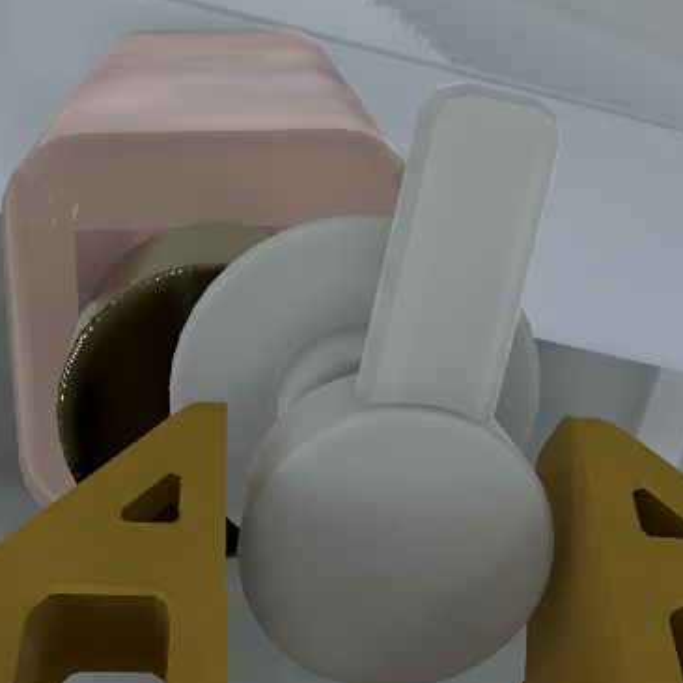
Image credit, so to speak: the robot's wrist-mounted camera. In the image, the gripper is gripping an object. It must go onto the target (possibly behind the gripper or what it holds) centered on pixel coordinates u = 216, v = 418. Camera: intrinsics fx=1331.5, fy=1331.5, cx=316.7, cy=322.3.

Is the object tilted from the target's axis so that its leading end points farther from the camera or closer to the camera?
closer
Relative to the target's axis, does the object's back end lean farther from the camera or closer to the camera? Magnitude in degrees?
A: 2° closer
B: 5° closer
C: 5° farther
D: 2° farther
D
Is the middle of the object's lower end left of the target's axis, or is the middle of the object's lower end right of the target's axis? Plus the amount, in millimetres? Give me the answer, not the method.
right, 17 mm
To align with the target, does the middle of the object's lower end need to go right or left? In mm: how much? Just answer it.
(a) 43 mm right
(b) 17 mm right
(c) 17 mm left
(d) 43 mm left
c
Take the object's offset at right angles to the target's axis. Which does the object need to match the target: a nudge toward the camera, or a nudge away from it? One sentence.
It needs a nudge away from the camera.
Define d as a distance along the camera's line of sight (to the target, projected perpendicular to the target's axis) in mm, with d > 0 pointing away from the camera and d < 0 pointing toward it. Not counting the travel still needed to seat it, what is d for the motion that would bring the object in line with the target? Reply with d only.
8
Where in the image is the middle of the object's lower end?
(355, 392)
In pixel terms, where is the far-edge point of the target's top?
(237, 561)
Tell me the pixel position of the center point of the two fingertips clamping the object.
(392, 420)
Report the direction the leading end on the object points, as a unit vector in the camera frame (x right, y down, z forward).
[-0.07, -0.33, 0.94]
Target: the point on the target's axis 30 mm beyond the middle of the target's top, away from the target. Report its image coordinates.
(216, 521)
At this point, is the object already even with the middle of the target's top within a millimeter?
no
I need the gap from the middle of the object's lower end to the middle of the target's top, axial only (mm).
18 mm
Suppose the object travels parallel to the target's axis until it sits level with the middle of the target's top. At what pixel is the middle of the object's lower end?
(341, 341)
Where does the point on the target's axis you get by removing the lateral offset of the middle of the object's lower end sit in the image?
(216, 477)
